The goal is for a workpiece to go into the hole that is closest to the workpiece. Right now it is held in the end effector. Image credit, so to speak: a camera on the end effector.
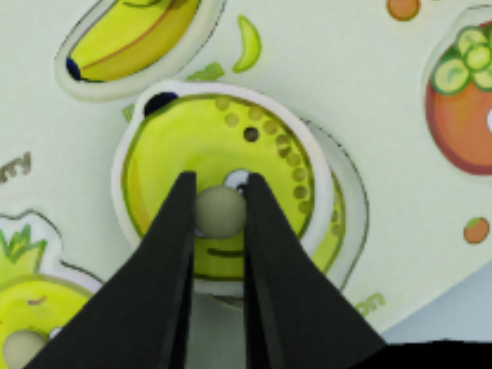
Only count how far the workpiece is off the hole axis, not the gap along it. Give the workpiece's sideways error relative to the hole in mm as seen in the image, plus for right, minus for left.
-11.7 mm

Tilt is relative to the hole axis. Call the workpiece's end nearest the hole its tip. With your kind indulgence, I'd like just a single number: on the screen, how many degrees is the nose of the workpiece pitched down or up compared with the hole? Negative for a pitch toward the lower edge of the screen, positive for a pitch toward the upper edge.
+16°

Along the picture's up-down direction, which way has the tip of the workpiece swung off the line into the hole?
Upward

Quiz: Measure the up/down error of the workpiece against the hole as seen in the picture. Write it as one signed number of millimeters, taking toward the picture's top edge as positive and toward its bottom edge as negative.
+6.5 mm

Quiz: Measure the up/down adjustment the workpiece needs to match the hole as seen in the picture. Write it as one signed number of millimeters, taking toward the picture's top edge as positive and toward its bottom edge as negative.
-6.5 mm
